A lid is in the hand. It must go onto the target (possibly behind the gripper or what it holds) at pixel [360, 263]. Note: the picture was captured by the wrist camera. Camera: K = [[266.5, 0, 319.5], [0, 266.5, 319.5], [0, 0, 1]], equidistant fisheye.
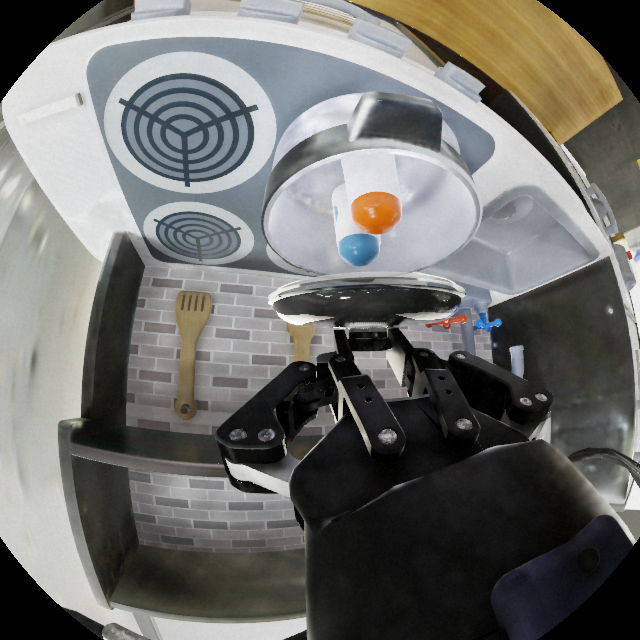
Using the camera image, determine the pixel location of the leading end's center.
[366, 294]
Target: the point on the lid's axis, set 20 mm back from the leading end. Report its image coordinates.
[367, 326]
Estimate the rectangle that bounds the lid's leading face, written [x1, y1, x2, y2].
[275, 271, 457, 305]
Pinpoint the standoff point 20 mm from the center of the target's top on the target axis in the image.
[362, 291]
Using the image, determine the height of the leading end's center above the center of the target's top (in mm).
21.4 mm
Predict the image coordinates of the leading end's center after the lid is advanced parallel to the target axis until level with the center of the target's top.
[364, 264]
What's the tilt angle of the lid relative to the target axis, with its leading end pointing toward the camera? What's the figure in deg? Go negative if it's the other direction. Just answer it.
11
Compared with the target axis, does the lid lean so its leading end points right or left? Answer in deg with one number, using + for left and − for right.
-1
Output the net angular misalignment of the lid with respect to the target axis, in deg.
11 deg
